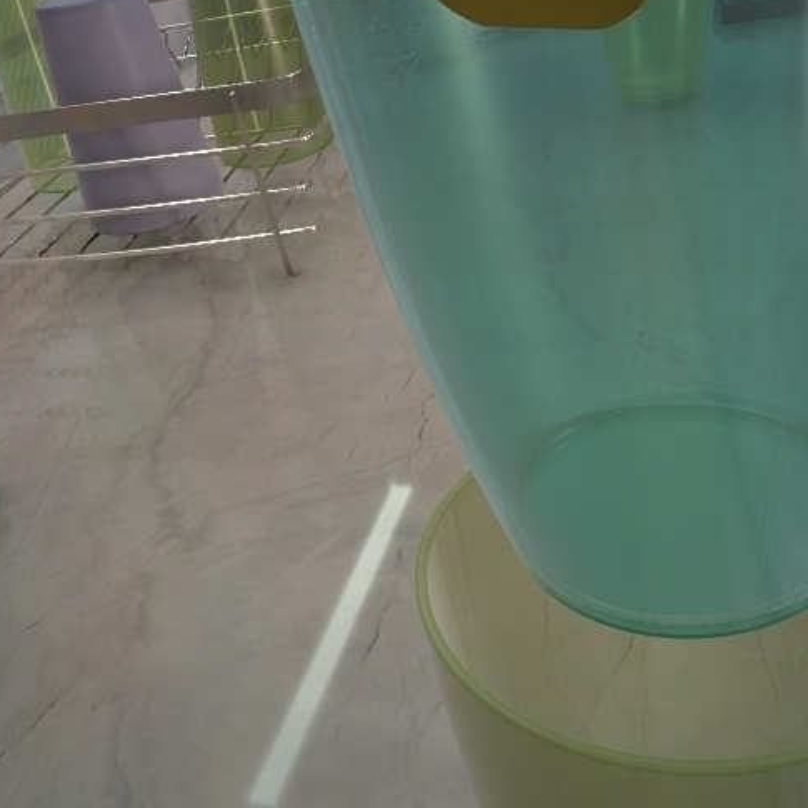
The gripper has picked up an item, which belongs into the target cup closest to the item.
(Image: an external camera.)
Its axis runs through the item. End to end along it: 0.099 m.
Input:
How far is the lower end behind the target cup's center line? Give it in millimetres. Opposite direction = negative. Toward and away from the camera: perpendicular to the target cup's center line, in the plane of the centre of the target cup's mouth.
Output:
4
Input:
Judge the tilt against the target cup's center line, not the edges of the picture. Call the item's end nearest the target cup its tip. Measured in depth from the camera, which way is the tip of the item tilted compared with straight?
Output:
Away from the camera
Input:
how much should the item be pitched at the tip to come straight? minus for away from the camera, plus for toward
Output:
+2°
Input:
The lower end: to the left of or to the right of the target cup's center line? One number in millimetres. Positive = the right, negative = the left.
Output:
2
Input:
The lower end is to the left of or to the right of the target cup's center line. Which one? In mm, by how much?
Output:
Right, 2 mm
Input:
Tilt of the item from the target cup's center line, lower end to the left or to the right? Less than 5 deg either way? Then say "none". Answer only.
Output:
none
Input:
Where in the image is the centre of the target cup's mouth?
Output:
(667, 547)
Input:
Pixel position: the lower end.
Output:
(679, 514)
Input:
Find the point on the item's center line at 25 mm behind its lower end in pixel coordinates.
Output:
(667, 383)
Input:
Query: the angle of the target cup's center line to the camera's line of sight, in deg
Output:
48 deg
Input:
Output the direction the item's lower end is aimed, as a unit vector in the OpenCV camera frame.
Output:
[0.23, 0.82, 0.52]
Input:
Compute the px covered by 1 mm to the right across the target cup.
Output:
6.7
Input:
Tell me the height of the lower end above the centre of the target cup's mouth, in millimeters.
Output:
3 mm
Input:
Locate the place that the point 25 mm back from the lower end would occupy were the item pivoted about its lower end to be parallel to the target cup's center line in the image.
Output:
(676, 380)
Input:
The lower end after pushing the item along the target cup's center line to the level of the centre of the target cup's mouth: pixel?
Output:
(680, 528)
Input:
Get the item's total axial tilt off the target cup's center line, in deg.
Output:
3 deg
